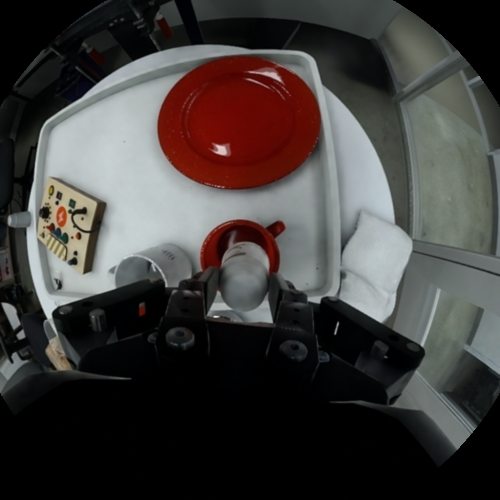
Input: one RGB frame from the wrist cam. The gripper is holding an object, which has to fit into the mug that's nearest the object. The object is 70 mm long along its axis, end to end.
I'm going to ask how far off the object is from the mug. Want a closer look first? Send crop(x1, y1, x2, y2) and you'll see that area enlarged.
crop(160, 190, 320, 350)
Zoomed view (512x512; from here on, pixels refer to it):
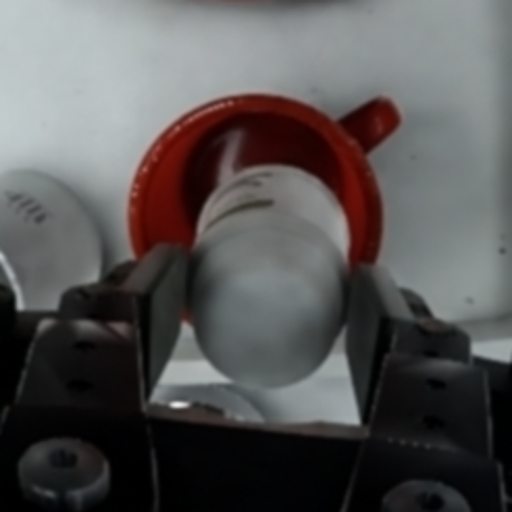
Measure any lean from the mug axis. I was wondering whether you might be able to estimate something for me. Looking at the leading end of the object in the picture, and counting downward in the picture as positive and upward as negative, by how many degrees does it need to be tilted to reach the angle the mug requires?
+2°
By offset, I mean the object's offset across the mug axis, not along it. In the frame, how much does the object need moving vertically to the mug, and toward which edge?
3 mm, toward the bottom edge
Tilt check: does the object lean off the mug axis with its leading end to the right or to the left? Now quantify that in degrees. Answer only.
0 degrees
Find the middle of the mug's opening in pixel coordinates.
[253, 225]
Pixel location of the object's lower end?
[273, 239]
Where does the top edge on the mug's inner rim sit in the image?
[253, 107]
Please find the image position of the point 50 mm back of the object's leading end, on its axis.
[267, 296]
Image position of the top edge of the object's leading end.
[272, 163]
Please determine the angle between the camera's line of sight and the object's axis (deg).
15 degrees
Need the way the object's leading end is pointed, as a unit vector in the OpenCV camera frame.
[0.00, -0.18, 0.98]
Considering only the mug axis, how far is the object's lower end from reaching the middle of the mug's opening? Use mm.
Unclear when looking along the axis: roughly 22 to 45 mm. A side view would help.
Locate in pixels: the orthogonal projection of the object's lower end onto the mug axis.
[248, 247]
